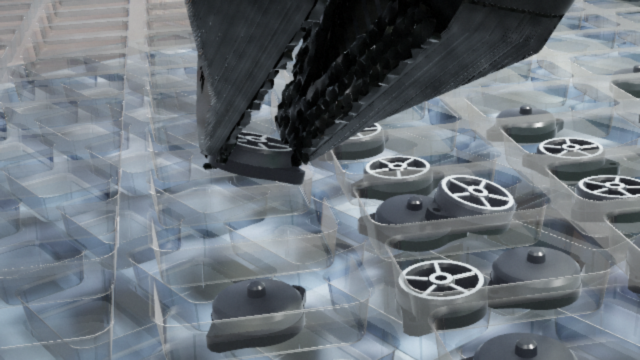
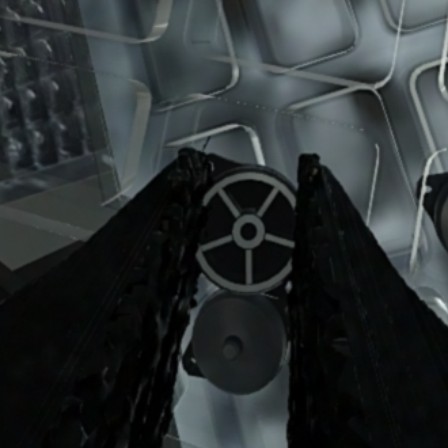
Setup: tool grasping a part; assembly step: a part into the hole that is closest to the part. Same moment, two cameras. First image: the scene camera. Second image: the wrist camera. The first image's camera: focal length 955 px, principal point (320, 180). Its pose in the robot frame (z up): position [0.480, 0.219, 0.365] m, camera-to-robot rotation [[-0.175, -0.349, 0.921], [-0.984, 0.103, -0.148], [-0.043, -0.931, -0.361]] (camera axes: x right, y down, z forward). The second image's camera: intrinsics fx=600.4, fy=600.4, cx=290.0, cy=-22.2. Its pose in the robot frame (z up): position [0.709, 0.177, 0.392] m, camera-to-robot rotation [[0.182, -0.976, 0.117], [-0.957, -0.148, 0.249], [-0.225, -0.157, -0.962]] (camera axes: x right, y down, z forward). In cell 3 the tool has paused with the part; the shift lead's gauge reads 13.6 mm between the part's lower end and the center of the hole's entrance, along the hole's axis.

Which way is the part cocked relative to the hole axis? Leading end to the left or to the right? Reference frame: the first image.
left
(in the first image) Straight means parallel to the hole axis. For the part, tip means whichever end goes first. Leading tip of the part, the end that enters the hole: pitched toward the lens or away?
Toward the lens
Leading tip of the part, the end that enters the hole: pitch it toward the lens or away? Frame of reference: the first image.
Away
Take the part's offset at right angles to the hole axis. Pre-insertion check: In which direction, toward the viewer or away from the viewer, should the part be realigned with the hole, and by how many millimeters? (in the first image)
Away from the viewer, 4 mm
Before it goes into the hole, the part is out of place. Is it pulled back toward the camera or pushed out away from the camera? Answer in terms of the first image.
Pulled back
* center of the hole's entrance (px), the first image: (242, 217)
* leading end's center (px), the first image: (250, 167)
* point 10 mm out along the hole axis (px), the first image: (238, 177)
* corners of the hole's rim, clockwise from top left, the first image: (149, 205), (321, 187), (342, 229), (151, 251)
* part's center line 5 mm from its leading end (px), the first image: (254, 146)
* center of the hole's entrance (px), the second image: (262, 179)
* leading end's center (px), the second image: (249, 223)
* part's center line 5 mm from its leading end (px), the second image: (248, 229)
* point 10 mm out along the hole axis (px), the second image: (246, 189)
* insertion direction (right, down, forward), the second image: [0.23, 0.16, 0.96]
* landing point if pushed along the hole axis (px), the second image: (270, 206)
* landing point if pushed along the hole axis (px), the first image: (254, 223)
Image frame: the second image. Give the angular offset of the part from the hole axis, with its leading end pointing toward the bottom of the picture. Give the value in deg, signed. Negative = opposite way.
3
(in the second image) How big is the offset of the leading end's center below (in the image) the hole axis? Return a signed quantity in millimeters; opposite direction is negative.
5
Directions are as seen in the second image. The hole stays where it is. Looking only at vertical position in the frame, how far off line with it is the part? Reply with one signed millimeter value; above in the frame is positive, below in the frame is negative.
-5 mm
